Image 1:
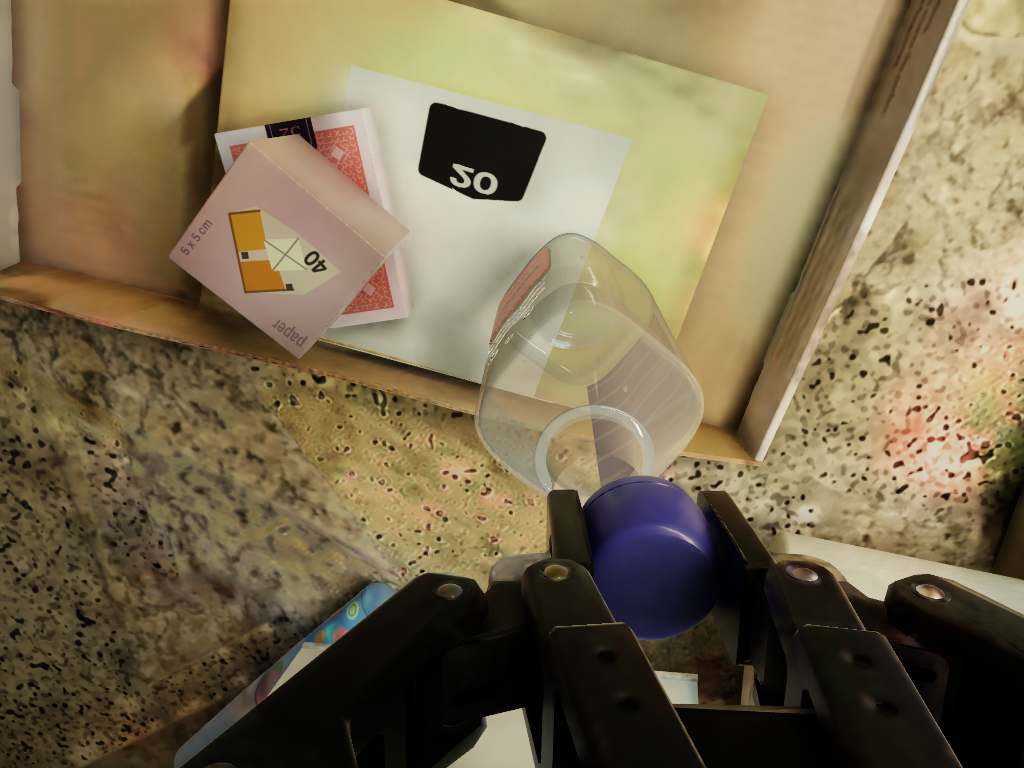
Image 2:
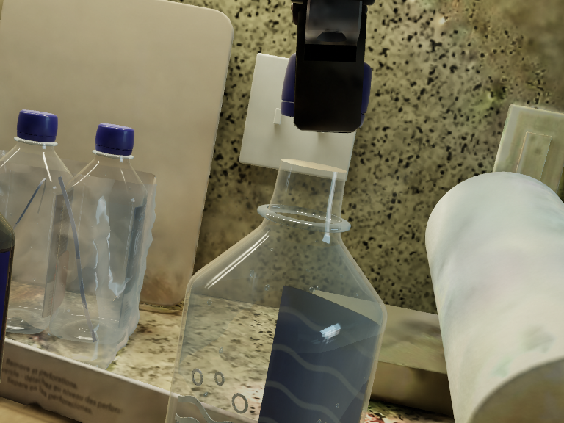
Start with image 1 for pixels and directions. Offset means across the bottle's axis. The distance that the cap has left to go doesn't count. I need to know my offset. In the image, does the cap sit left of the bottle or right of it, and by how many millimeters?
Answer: Right of it, 7.8 mm

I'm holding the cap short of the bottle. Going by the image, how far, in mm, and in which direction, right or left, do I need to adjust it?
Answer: 7.8 mm, left

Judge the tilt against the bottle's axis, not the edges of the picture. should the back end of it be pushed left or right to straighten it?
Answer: left

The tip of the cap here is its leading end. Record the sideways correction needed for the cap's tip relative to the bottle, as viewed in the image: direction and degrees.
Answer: Right, 2°
